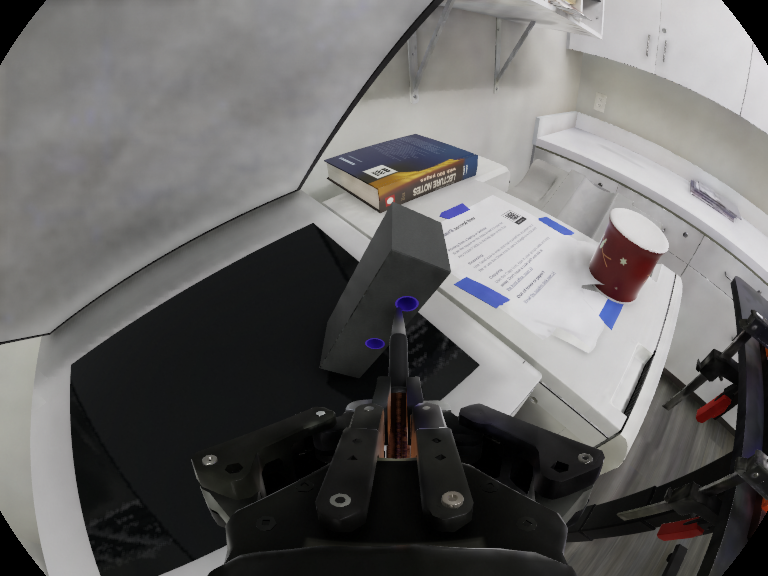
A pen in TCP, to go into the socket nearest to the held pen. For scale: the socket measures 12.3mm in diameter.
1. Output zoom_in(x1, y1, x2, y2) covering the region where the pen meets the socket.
zoom_in(340, 280, 440, 380)
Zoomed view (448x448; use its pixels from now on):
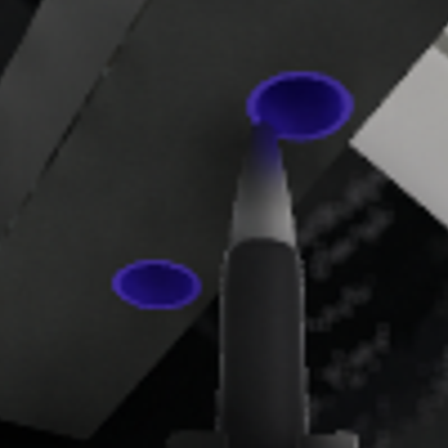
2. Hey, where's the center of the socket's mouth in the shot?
[299, 107]
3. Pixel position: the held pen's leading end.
[262, 128]
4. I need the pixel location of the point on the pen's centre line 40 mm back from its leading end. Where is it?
[262, 405]
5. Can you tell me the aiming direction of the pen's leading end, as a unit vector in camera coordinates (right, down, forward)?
[0.02, -0.83, 0.56]
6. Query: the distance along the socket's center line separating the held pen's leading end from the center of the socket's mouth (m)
0.002 m
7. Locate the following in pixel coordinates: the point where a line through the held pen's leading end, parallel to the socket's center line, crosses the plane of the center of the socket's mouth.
[262, 116]
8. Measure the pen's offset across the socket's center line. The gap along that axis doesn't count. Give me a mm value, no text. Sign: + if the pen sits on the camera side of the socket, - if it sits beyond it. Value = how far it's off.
-2
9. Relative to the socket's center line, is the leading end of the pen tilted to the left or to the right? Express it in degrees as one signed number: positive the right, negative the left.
0
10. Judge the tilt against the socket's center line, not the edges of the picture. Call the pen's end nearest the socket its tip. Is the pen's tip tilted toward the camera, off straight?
Yes.
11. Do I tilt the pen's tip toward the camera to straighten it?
No.
